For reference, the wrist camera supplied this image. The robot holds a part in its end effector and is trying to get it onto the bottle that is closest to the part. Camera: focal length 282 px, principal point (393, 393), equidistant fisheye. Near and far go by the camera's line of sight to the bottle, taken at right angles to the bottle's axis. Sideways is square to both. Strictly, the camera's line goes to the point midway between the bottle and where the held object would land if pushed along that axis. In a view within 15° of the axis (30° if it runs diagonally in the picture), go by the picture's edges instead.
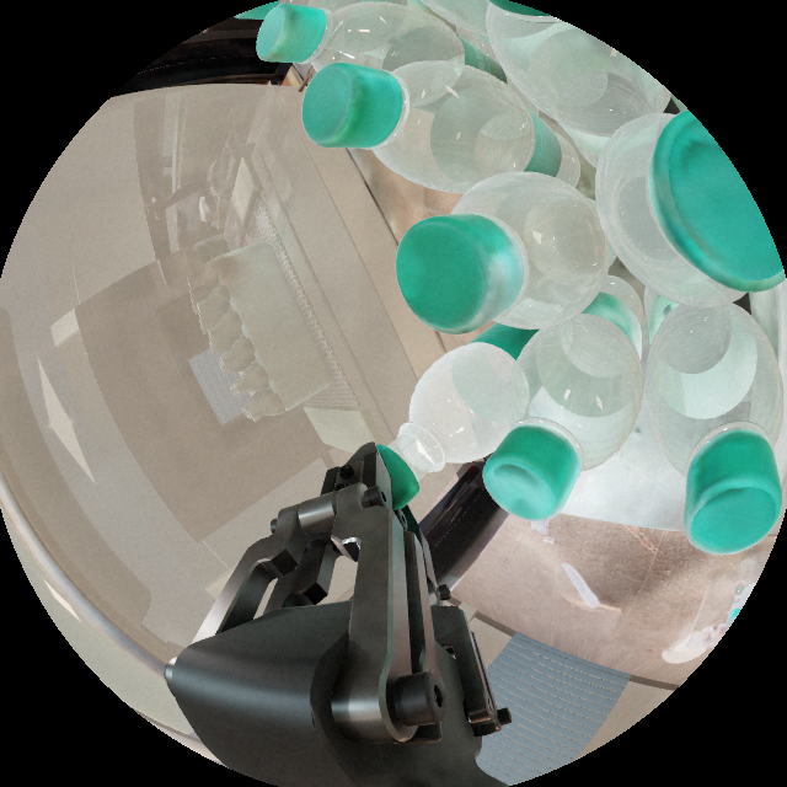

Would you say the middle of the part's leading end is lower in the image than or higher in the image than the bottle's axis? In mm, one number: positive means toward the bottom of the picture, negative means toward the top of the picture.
0.0

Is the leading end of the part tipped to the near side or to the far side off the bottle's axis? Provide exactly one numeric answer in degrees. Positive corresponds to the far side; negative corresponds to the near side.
-2

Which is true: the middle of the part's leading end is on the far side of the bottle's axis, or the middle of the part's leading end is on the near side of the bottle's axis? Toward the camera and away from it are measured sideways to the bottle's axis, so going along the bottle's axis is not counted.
near side
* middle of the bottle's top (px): (399, 466)
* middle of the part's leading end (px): (396, 469)
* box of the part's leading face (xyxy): [374, 443, 419, 494]
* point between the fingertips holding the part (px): (381, 467)
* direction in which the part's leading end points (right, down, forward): [0.72, -0.49, 0.49]
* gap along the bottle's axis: 5.5 mm
